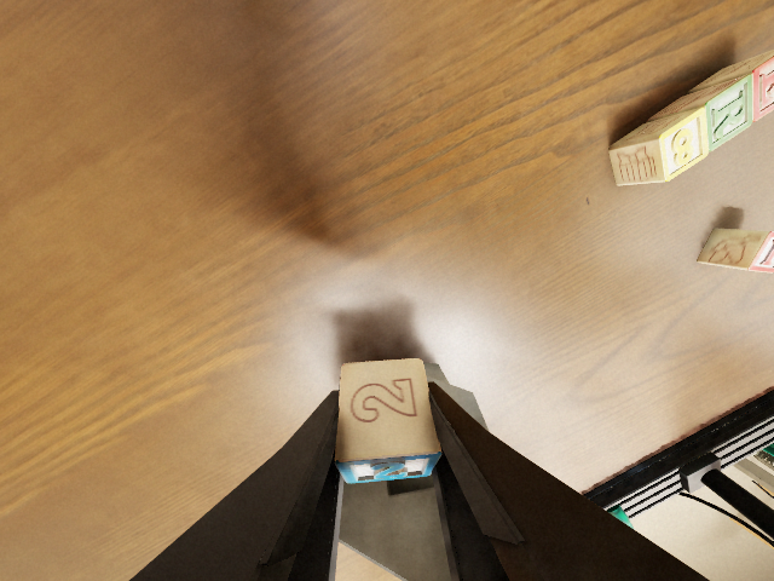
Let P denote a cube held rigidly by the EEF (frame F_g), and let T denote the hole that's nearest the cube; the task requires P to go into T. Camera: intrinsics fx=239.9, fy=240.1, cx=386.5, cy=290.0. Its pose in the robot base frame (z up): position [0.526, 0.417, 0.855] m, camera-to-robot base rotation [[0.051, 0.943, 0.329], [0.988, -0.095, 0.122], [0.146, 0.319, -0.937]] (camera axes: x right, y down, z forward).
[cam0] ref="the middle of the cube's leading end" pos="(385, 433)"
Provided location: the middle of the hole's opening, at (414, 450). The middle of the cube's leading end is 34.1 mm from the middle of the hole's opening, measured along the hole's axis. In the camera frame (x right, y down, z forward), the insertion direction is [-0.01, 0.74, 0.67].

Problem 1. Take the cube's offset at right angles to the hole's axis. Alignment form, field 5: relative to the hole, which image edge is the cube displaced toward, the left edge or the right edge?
Left edge
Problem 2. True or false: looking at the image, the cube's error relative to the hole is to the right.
False
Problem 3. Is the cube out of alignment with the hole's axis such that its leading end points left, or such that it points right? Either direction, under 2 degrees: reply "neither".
neither
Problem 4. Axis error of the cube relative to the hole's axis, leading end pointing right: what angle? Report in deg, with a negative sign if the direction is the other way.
+1
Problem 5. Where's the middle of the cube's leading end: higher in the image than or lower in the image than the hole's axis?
lower
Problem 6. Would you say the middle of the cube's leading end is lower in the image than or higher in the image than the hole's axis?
lower
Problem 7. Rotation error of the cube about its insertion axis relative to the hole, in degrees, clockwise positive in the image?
+4
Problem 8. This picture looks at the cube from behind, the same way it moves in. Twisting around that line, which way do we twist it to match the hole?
Counterclockwise.
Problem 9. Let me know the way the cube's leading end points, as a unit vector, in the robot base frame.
[0.92, 0.02, -0.40]
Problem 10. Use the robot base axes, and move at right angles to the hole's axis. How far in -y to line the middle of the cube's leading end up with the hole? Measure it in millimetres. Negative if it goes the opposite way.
-14.8
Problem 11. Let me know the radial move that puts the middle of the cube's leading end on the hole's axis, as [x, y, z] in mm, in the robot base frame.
[-0.2, 14.8, -0.6]
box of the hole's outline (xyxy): [379, 413, 454, 496]
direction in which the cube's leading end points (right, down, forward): [0.00, 0.74, 0.68]
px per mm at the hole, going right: 2.0
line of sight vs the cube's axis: 17 degrees
